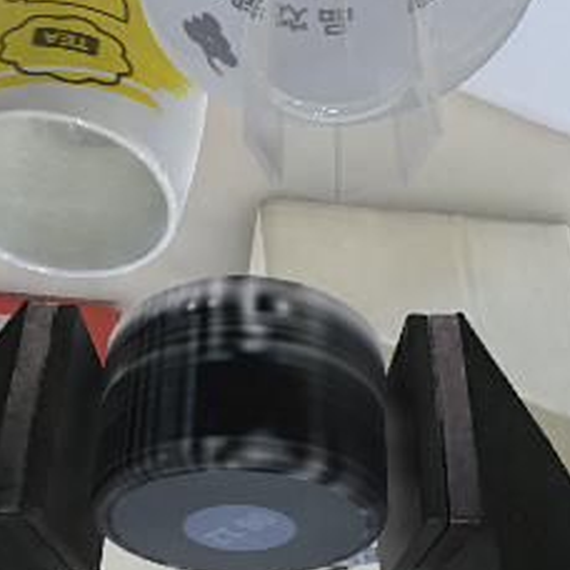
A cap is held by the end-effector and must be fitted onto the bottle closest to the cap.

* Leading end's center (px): [245, 364]
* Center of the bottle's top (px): [342, 136]
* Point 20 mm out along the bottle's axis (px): [348, 256]
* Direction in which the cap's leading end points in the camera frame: [0.02, -0.81, 0.59]
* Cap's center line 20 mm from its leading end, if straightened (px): [239, 532]
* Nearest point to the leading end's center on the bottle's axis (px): [352, 342]
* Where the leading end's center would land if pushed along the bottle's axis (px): [253, 163]

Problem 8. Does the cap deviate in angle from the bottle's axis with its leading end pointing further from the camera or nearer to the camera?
Further

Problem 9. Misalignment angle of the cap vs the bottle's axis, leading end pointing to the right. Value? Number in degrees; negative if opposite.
0

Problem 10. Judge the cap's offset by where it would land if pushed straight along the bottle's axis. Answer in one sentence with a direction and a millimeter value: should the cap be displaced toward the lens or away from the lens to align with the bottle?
It should be displaced 4.7 mm toward the lens.

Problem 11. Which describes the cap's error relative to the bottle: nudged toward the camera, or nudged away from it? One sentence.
It's nudged away from the camera.
